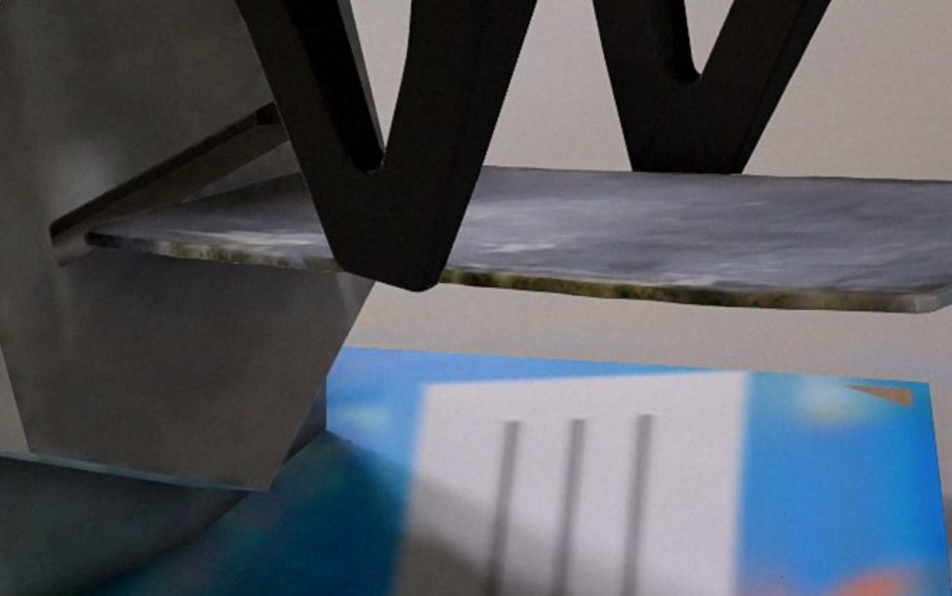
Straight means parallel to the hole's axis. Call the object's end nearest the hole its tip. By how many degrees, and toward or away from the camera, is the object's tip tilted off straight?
4 degrees, away from the camera.

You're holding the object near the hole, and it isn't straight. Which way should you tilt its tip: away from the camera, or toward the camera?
toward

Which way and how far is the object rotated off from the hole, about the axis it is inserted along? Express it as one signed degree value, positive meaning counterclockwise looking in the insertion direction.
-9°

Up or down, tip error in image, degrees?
Up 2°

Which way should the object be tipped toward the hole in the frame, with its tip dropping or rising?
dropping

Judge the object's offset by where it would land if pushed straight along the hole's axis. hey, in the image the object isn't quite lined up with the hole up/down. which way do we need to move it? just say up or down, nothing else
up
